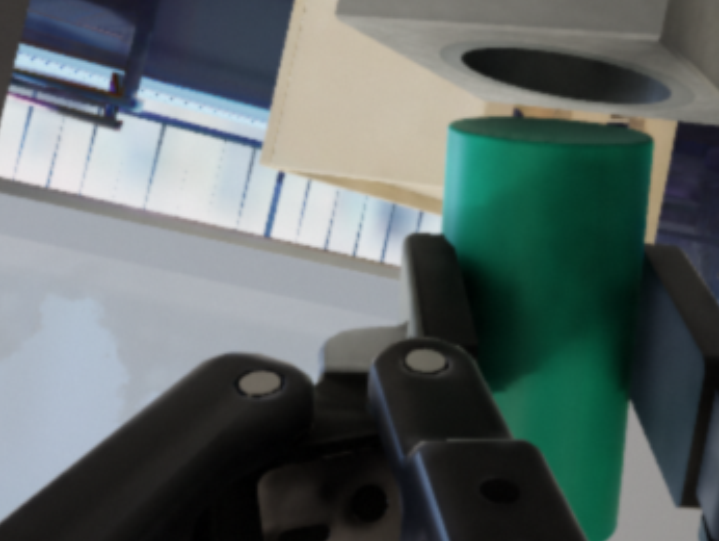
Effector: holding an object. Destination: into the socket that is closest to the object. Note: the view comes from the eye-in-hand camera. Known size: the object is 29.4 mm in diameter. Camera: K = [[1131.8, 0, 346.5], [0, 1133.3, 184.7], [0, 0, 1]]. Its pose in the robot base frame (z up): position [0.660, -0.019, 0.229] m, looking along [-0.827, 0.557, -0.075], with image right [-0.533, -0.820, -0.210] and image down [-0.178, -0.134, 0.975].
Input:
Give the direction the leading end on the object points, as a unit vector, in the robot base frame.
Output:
[0.30, -0.01, -0.95]
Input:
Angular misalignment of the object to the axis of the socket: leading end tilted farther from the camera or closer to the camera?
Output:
closer
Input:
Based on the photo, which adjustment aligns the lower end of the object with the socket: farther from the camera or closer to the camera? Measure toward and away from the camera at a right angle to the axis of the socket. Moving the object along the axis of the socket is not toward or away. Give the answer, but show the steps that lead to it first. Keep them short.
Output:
Leading end at [549, 129], socket at [564, 77]
Gap along the axis ≈ 8.3 mm
Pushed straight in, it lands at [560, 73]
Its miss has a component of 3.2 px closer to the camera
Scale that way ≈ 1.42 px/mm
Offset = 3.2 / 1.42 = 2.3 mm
Answer: farther
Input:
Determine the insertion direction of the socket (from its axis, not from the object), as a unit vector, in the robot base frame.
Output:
[0.00, 0.00, -1.00]
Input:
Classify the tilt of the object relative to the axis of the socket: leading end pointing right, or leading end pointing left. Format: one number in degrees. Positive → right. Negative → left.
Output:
-7
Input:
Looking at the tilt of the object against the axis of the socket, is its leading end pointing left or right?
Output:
left
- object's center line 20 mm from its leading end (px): [539, 263]
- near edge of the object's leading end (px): [550, 143]
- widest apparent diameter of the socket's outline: 213 px
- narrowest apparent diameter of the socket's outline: 43 px
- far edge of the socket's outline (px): [560, 96]
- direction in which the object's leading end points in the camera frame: [0.05, -0.98, -0.18]
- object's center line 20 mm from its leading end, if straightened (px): [522, 265]
